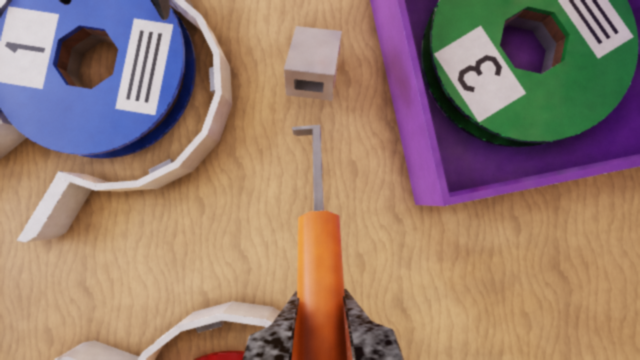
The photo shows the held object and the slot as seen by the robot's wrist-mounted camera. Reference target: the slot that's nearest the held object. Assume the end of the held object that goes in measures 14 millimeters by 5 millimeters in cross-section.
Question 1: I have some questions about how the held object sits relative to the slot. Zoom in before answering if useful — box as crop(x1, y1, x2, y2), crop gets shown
crop(200, 30, 390, 220)
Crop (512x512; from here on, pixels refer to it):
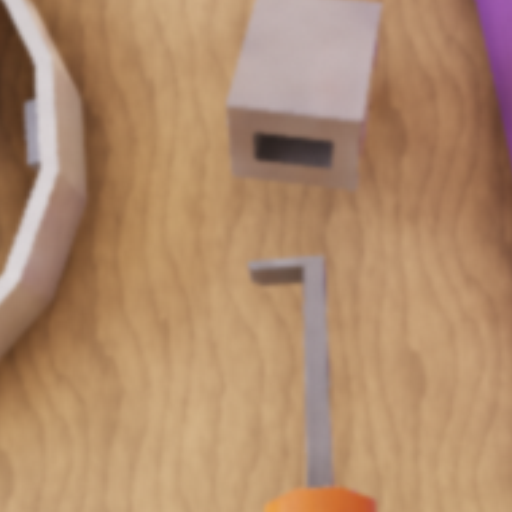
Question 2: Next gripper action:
Swing the held object's back end 9° to the left, pivoting on its leading end. Twist it 5° clockwise, as seen from its back end. Shift the held object 3 mm to the left and 3 mm away from the viewer. Then push it straight in.
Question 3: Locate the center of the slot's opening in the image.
(293, 150)
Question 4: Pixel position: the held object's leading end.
(287, 265)
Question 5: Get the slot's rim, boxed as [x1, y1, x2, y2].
[252, 132, 333, 169]
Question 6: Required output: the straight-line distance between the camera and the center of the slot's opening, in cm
19.1 cm
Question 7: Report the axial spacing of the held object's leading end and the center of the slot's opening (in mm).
32
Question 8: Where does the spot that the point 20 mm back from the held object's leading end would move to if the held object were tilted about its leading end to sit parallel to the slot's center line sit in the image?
(269, 353)
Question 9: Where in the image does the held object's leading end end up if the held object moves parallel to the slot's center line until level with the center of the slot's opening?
(311, 144)
